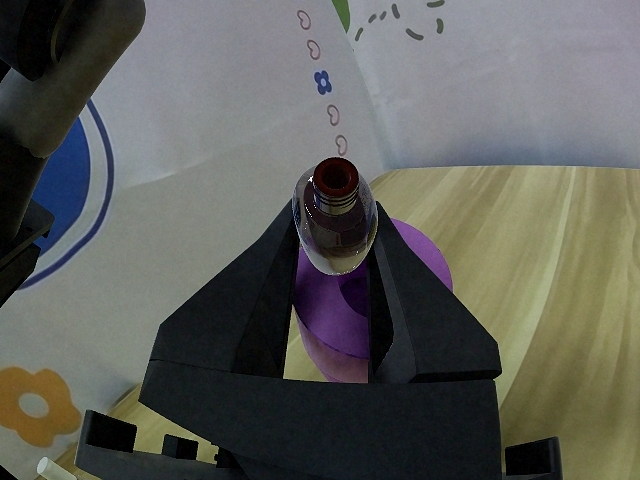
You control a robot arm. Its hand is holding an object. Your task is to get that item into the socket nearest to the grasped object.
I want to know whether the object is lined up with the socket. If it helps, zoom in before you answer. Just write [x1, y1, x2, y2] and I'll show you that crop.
[190, 0, 560, 370]
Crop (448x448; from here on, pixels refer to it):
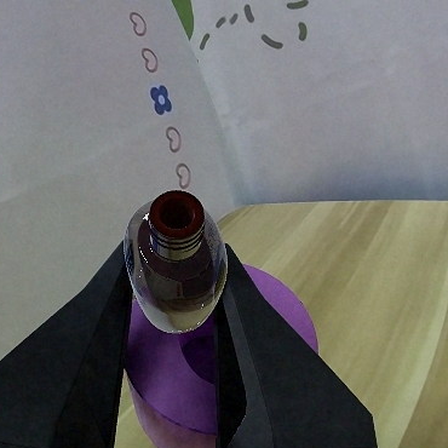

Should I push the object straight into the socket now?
Not yet. Tilt the object's tail end 3° to the left and 18° away from the viewer, pivoting on its leading end. Shift the object 17.9 mm to the right and 12.5 mm toward the viewer. Then push it straight in.
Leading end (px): (173, 288)
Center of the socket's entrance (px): (222, 336)
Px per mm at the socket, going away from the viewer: 2.6
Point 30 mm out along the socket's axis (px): (233, 282)
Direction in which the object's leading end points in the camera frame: [0.03, 0.31, 0.95]
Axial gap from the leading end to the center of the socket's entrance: 7.0 mm
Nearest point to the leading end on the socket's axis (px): (224, 325)
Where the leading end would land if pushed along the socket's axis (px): (173, 300)
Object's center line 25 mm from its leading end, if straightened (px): (174, 237)
